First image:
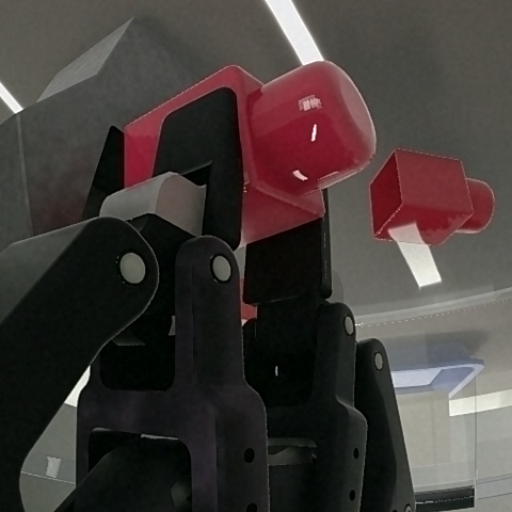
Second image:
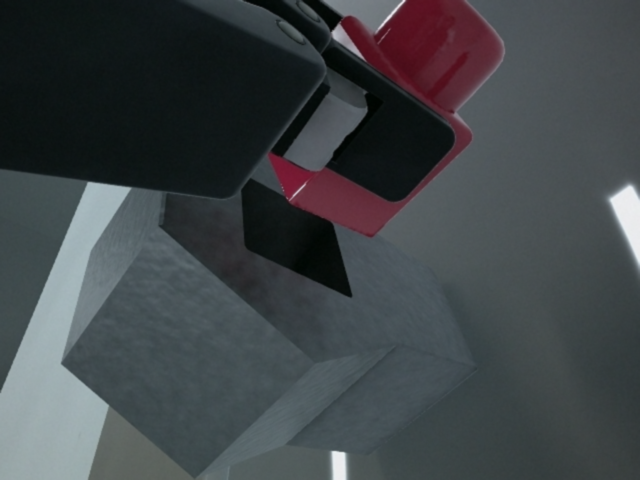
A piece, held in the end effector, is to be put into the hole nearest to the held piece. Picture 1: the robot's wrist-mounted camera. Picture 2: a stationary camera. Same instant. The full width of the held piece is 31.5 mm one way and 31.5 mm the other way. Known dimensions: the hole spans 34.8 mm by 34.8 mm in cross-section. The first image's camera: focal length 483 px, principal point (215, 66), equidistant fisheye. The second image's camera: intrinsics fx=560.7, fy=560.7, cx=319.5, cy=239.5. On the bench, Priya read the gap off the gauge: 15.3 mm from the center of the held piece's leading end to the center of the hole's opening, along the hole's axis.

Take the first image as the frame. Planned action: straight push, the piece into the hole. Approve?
Not yet. Swing the piece's rear end 2 deg down in the image and 2 deg towards the camera, pivoting on its leading end. Twist it 15 deg clockwise, as seen from its rear end. Shift the piece 1 mm up in the image and 5 mm away from the camera. Then push it straight in.
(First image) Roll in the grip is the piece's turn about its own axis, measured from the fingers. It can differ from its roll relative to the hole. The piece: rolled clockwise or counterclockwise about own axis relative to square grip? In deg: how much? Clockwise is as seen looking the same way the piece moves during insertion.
counterclockwise, 11 deg
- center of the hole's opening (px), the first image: (140, 199)
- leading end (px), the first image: (167, 194)
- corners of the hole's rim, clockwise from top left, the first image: (111, 123), (187, 180), (171, 274), (79, 221)
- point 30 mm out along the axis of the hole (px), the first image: (216, 169)
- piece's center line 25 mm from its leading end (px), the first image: (240, 161)
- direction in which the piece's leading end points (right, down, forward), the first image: [-0.76, 0.46, 0.46]
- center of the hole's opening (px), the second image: (294, 233)
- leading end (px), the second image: (313, 182)
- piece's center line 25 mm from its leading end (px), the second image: (377, 113)
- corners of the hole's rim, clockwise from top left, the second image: (239, 172), (332, 222), (353, 299), (244, 248)
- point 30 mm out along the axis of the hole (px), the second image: (362, 155)
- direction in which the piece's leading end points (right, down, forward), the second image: [-0.64, 0.65, 0.41]
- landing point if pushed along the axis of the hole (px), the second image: (280, 221)
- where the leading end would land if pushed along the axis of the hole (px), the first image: (131, 207)
